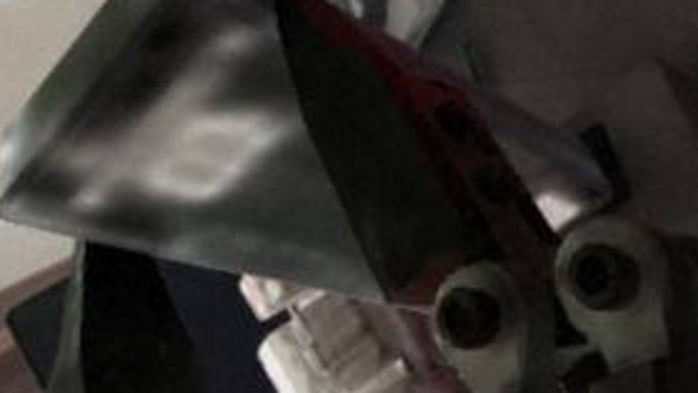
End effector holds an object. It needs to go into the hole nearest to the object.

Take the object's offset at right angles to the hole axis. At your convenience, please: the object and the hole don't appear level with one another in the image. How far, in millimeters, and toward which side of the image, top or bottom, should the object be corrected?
Toward the top, 3.8 mm
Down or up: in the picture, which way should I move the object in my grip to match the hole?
up
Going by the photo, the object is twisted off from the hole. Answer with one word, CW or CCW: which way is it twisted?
CCW
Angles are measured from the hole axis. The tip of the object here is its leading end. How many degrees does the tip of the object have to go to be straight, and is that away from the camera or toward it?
6°, toward the camera
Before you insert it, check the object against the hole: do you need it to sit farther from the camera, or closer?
Farther
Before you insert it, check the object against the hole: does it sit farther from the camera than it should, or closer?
Closer
